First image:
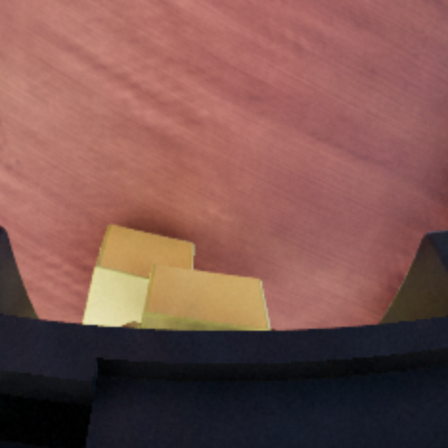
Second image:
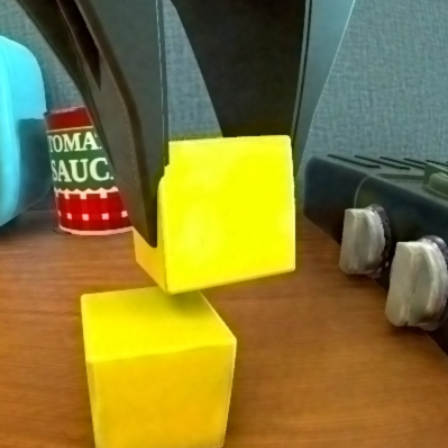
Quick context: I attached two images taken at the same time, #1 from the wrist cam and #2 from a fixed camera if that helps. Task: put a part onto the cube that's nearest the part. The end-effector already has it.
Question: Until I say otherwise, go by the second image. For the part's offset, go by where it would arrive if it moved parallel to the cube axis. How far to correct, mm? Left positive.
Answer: 13.6 mm
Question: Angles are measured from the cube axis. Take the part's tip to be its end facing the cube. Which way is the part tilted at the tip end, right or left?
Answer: Right
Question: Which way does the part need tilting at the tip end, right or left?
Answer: Left
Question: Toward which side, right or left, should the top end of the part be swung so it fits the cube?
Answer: right
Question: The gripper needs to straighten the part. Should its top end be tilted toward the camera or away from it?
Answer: toward
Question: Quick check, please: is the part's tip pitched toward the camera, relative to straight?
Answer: Yes
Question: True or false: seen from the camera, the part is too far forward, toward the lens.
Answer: False
